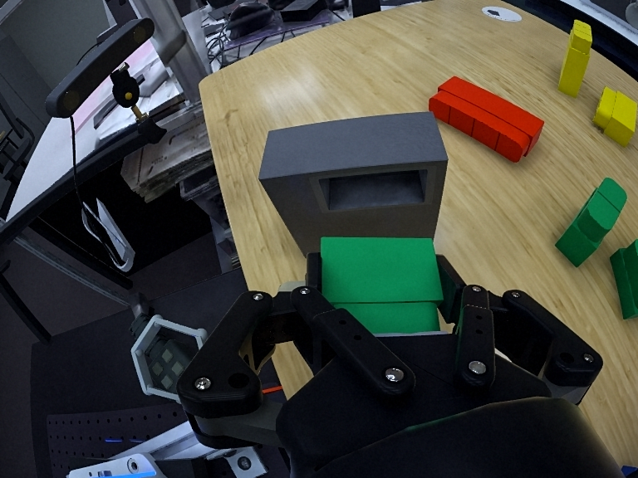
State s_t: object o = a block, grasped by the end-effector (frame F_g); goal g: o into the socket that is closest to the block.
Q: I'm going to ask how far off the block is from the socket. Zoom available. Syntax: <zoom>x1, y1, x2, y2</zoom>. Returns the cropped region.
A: <zoom>230, 120, 460, 350</zoom>
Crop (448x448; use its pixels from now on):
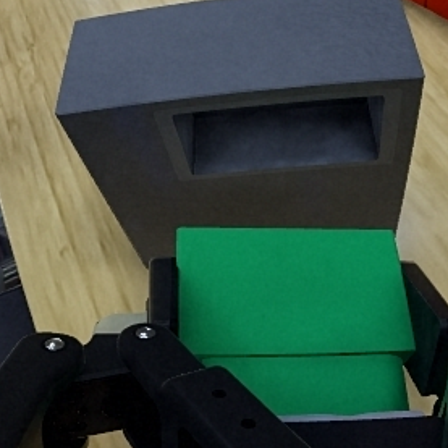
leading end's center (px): (280,257)
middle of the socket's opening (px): (281,137)
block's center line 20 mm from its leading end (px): (286,317)
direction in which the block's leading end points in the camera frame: [0.01, -0.83, 0.56]
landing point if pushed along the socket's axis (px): (274,157)
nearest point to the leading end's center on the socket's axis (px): (288,240)
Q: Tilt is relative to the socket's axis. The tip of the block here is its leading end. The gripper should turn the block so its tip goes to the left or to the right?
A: So the tip goes to the right.
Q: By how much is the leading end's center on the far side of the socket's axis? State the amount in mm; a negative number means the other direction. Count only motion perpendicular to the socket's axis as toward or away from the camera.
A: 10.6
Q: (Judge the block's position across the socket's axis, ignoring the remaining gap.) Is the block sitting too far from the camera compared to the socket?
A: Yes
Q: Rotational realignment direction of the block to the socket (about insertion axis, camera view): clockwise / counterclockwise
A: counterclockwise
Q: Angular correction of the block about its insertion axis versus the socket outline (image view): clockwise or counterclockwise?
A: counterclockwise
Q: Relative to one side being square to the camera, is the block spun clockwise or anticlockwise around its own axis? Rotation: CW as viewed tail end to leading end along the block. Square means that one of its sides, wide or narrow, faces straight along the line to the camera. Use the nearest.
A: clockwise
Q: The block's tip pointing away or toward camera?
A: away
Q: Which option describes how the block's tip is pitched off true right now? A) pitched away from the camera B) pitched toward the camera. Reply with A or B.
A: A
